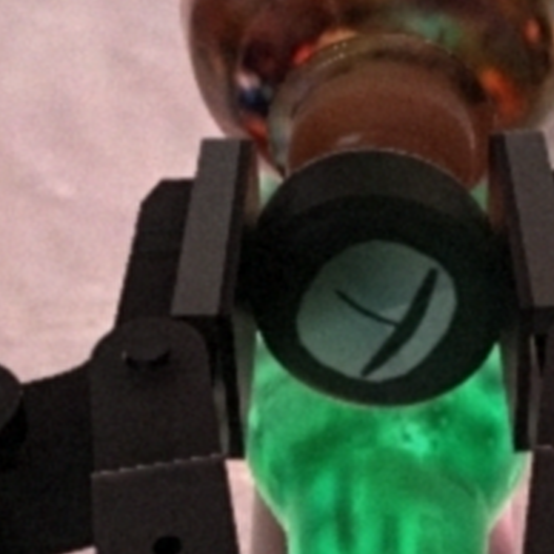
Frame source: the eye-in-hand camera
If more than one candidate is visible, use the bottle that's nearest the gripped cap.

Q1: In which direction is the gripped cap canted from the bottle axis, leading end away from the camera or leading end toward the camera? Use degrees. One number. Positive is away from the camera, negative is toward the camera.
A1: 8
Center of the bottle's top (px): [379, 194]
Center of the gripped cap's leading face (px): [374, 246]
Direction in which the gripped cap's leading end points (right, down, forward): [-0.01, -0.42, 0.91]
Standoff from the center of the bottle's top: 11 mm
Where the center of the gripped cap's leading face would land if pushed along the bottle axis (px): [375, 193]
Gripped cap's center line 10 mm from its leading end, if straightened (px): [373, 296]
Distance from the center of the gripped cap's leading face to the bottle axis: 1 mm
